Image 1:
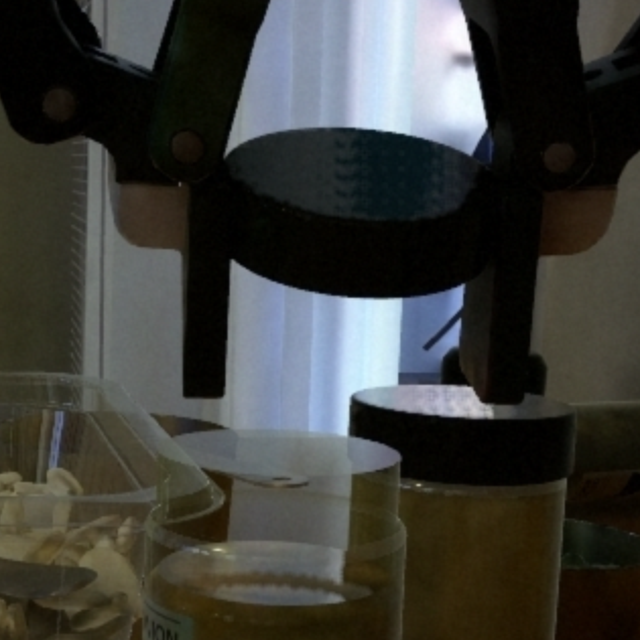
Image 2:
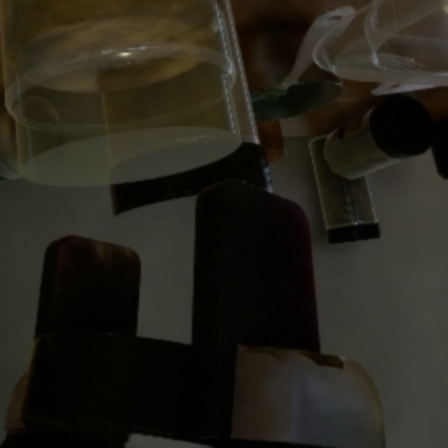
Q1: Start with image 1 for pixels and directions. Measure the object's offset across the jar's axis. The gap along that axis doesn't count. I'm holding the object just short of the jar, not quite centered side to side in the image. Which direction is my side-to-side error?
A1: Rightward.
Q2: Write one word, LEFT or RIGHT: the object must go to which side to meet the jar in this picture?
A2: LEFT
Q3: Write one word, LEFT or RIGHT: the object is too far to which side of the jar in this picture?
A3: RIGHT
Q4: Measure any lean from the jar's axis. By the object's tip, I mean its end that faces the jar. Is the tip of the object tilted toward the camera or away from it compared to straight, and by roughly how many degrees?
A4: Away from the camera, 20°
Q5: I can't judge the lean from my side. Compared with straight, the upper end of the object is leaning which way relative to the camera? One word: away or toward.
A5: toward
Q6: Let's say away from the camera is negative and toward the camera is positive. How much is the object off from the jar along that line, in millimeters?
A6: -9.9 mm
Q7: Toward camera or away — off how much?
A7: 9.9 mm away from the camera.
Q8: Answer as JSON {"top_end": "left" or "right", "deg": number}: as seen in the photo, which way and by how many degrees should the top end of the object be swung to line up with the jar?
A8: {"top_end": "left", "deg": 2}
